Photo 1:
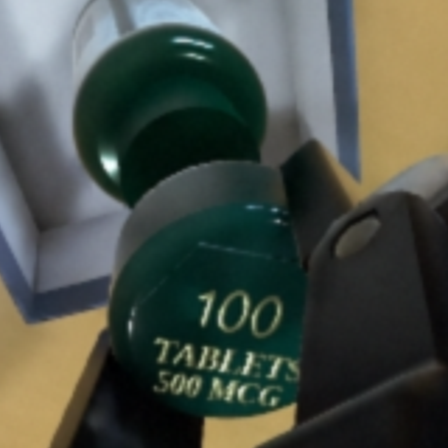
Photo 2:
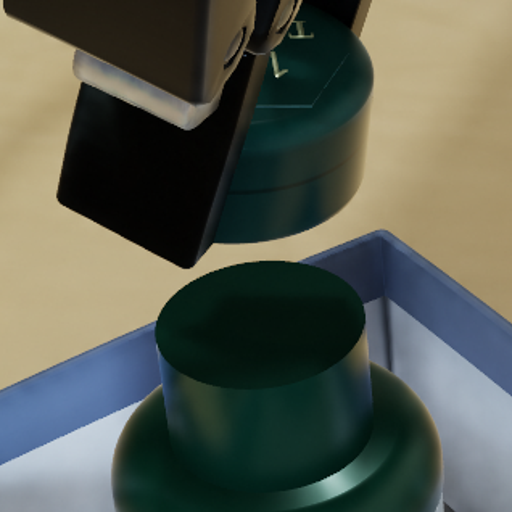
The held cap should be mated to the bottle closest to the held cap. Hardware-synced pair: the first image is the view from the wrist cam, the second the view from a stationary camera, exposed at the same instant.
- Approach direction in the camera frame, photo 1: [-0.20, -0.46, 0.87]
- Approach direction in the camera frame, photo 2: [0.11, 0.78, 0.62]
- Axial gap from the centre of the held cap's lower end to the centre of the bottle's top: 26.2 mm
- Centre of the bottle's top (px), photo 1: [192, 174]
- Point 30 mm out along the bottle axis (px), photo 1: [225, 257]
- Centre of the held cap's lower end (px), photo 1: [226, 261]
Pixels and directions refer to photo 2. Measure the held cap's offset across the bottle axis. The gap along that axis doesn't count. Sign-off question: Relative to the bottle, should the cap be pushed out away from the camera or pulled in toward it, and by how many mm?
In toward the camera, 3.4 mm
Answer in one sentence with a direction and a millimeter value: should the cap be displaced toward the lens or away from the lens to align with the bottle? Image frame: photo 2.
It should be displaced 3.4 mm toward the lens.
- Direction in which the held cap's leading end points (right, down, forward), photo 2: [-0.02, 0.77, 0.64]
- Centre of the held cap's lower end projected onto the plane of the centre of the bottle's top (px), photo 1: [197, 189]
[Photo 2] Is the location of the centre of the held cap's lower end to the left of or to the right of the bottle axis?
Left
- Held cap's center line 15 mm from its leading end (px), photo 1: [238, 315]
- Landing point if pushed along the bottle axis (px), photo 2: [243, 310]
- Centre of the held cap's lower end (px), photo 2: [225, 163]
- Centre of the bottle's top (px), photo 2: [259, 322]
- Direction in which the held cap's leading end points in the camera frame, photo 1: [-0.08, -0.41, 0.91]
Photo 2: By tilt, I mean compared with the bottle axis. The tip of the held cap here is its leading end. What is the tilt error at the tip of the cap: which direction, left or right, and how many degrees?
Left, 8°
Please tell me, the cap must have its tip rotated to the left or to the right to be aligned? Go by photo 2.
To the right.
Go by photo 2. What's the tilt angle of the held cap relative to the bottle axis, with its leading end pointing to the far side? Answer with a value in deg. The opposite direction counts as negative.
2
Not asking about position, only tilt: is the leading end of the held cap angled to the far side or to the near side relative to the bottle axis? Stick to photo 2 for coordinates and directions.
Far side
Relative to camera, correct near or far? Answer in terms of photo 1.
Near
